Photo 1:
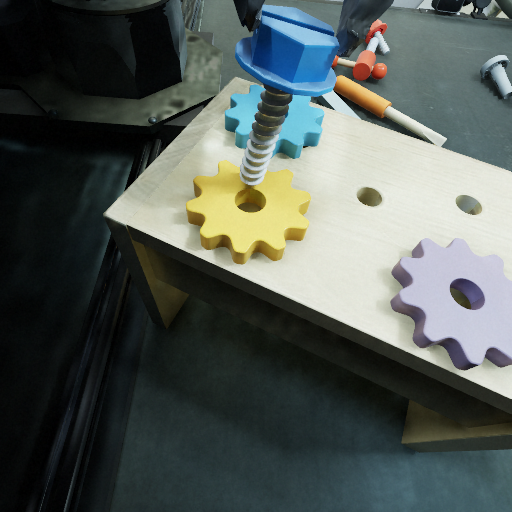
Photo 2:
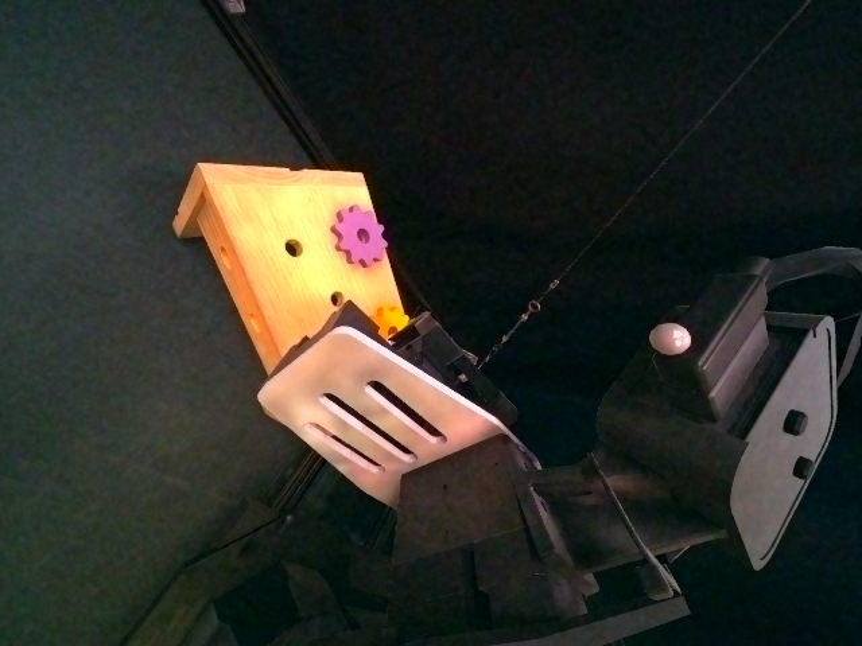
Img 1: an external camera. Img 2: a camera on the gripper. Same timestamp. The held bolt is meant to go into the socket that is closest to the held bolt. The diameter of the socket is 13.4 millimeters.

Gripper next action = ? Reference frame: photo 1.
Tilt the held bolt's back end 10.0° left and 5.4° toward the camera, pivoting on its leading end. Move the held bolt 0.9 mm right and 8.9 mm toward the camera. Then slide it straight in.
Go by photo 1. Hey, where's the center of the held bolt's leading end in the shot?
[250, 178]
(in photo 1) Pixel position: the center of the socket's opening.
[250, 200]
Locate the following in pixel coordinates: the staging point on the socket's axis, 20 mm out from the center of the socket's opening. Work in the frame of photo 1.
[253, 164]
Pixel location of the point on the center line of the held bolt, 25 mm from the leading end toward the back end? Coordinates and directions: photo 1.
[266, 127]
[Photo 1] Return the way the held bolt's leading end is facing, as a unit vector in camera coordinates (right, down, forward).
[-0.26, 0.58, 0.77]
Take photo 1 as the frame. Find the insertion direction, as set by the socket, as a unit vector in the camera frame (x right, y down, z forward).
[-0.08, 0.53, 0.84]
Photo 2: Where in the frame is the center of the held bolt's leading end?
[391, 340]
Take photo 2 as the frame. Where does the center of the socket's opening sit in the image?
[393, 333]
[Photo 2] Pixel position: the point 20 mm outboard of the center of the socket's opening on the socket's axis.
[407, 333]
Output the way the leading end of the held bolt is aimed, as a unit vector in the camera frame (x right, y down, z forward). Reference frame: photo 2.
[-0.62, 0.10, 0.78]
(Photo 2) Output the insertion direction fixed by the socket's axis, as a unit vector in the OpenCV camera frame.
[-0.76, 0.03, 0.65]
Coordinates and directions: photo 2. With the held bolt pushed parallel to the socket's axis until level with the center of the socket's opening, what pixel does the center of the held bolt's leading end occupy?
[388, 340]
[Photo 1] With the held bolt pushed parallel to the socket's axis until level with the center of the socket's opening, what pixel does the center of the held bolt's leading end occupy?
[249, 184]
